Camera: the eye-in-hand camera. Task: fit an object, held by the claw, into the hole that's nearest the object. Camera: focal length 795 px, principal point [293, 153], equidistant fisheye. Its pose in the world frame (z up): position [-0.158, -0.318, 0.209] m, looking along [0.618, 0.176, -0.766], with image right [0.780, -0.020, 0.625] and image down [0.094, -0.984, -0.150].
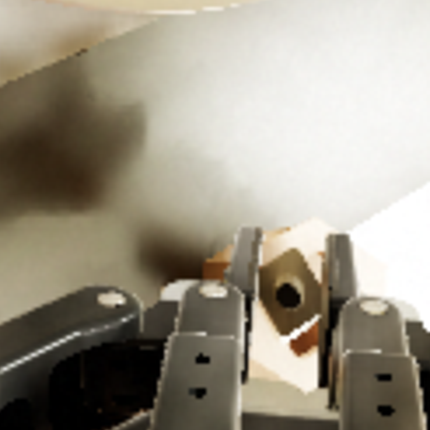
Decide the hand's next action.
Swing the object's tail end 4 degrees right and 9 degrees down in the image, pivoting on its leading end. Move the object 6.9 mm right. Then guide it straight in.

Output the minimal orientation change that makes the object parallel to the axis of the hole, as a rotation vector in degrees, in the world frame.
[8, 4, 5]

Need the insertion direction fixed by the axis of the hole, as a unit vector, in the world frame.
[0.54, 0.00, -0.84]
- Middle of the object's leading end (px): [286, 302]
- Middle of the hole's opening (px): [310, 305]
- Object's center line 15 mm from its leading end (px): [288, 292]
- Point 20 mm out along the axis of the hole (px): [321, 305]
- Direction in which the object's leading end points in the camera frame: [-0.04, 0.33, 0.94]
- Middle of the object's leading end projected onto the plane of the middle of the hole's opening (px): [284, 301]
